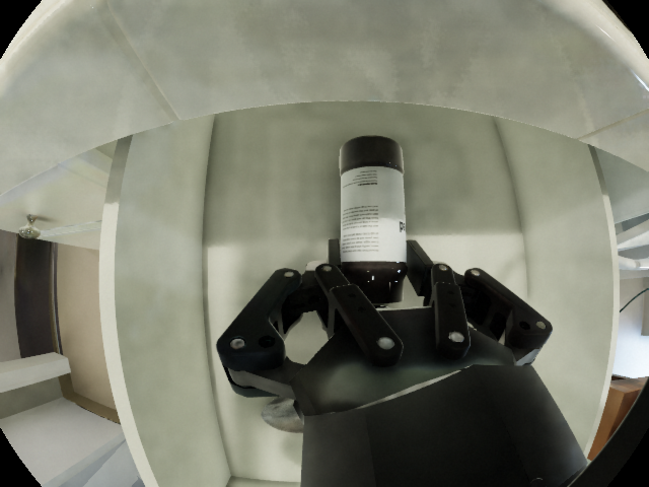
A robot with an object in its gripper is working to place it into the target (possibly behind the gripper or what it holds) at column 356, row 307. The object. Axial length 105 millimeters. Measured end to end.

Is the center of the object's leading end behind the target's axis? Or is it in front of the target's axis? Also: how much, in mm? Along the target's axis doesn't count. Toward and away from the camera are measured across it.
Can't tell exactly from this view: somewhere between 17.0 mm in front and 7.0 mm behind. I'd look again from closer, or from another side.
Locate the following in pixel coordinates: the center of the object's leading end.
(372, 300)
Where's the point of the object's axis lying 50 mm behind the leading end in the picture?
(373, 223)
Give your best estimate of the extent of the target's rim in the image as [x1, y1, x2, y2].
[325, 304, 387, 311]
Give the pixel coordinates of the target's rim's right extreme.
(387, 307)
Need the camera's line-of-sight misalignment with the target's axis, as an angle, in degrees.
84°
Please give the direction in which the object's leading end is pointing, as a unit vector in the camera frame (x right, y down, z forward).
[-0.02, 0.99, -0.12]
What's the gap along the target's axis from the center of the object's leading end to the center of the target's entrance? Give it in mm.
4.8 mm
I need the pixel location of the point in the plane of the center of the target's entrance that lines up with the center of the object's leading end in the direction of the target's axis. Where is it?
(372, 307)
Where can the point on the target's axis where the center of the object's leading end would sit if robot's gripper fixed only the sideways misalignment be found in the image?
(356, 300)
